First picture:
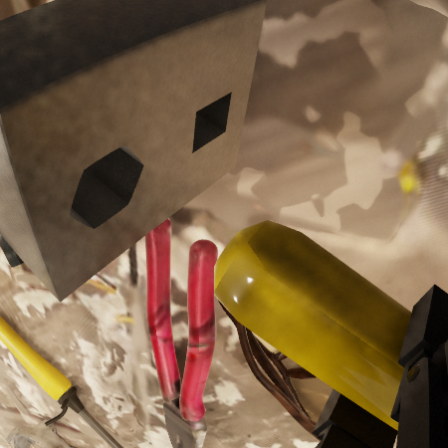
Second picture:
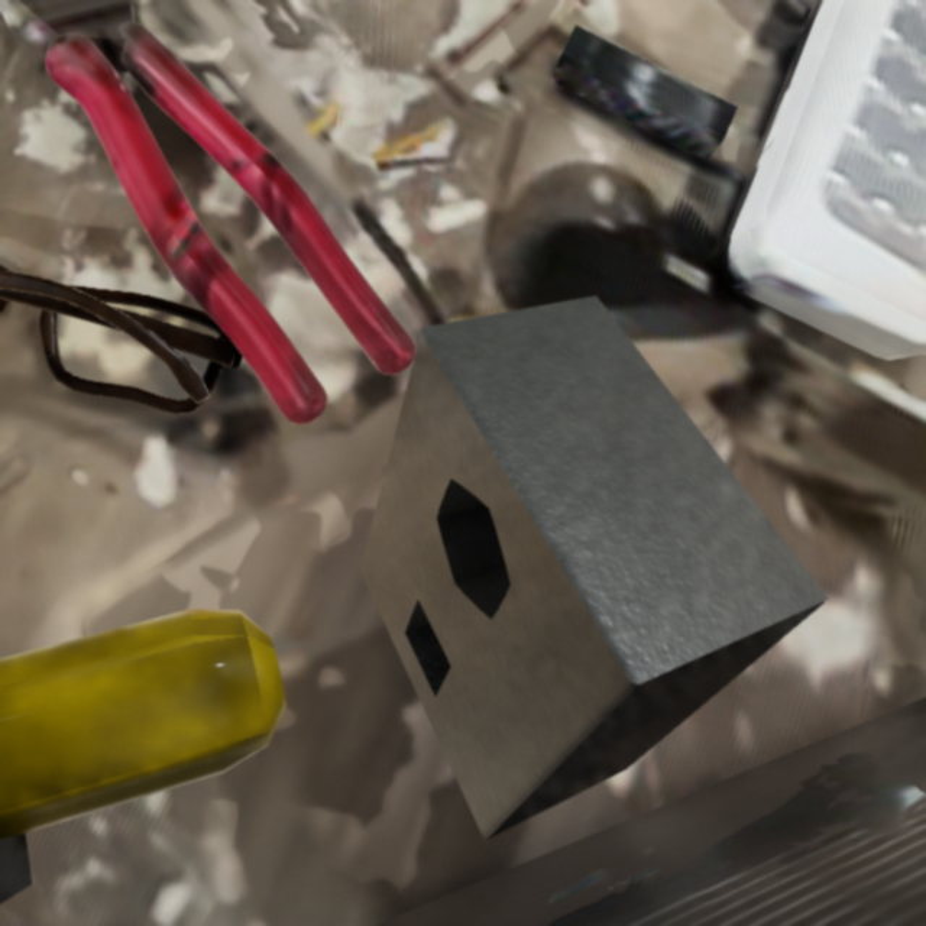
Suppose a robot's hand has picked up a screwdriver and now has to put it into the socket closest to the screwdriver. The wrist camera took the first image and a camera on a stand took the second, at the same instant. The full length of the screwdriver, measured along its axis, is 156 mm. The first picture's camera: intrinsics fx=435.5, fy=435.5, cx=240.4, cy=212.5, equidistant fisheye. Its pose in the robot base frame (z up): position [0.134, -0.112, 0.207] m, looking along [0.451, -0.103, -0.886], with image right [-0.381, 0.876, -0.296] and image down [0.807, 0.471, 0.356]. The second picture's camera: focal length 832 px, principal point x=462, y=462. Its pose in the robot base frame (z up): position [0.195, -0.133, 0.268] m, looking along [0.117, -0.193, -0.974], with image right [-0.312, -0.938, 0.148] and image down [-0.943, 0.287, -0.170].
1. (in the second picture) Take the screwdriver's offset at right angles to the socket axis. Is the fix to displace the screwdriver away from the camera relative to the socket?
Yes
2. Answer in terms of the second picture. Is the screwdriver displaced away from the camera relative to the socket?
No
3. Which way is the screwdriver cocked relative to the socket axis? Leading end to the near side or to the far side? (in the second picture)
Near side
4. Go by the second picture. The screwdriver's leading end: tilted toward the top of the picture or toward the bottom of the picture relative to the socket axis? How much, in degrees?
Down, 5°
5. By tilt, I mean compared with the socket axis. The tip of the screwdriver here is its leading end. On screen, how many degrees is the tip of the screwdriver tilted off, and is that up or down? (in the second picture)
5°, down
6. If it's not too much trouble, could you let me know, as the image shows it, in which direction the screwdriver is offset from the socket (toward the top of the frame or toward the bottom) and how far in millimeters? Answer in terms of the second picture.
Toward the bottom of the frame, 10 mm
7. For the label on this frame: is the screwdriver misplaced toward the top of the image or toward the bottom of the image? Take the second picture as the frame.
Bottom
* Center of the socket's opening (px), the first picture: x=108, y=188
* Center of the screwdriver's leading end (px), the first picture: x=229, y=248
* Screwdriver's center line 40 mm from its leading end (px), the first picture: x=368, y=349
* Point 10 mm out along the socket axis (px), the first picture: x=131, y=207
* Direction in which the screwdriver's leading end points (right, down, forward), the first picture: [-0.80, -0.57, 0.18]
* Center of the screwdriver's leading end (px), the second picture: x=278, y=671
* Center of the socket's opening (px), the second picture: x=471, y=548
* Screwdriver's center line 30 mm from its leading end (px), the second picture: x=87, y=722
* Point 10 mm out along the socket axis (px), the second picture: x=424, y=563
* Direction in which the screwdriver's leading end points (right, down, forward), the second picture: [0.93, -0.19, 0.31]
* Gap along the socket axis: 42 mm
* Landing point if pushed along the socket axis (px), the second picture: x=489, y=596
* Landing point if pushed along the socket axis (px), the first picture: x=113, y=160
